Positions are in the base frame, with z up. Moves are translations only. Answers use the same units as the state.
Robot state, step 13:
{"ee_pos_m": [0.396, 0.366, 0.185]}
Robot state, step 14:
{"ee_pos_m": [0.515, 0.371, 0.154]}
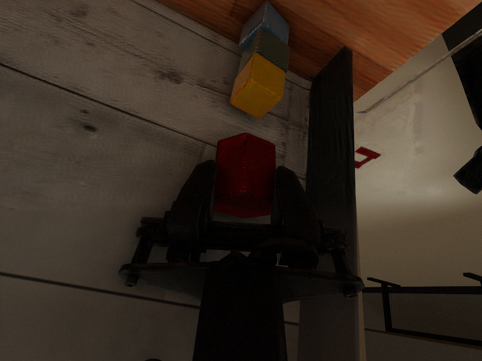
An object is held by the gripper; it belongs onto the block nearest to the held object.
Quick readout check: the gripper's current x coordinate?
0.515
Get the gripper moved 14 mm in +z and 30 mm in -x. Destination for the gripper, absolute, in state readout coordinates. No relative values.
[0.485, 0.371, 0.168]
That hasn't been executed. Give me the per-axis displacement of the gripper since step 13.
[0.119, 0.005, -0.031]
